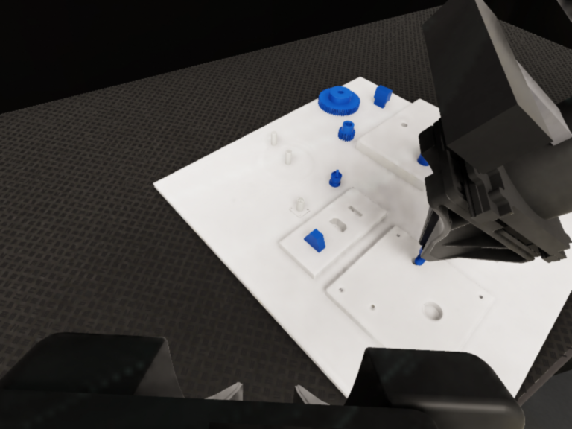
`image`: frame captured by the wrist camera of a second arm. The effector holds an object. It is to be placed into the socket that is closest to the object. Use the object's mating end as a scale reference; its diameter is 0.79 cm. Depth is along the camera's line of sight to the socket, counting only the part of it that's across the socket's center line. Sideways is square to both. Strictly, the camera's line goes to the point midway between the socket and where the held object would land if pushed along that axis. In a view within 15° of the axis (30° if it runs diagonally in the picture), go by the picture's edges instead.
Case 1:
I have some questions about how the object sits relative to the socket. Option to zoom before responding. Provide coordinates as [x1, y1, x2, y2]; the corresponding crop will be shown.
[370, 230, 470, 330]
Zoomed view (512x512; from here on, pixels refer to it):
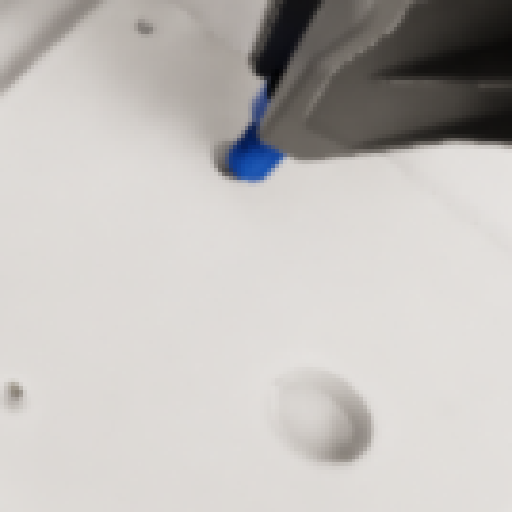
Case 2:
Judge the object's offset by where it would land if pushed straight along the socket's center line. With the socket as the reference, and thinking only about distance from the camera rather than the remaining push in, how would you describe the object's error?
Closer to the camera than the target
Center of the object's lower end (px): (248, 163)
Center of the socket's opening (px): (234, 160)
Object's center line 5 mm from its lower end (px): (257, 152)
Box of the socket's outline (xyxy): [211, 140, 256, 179]
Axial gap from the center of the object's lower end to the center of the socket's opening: 5.3 mm
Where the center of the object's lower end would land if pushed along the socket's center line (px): (238, 178)
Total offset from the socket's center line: 3.9 mm
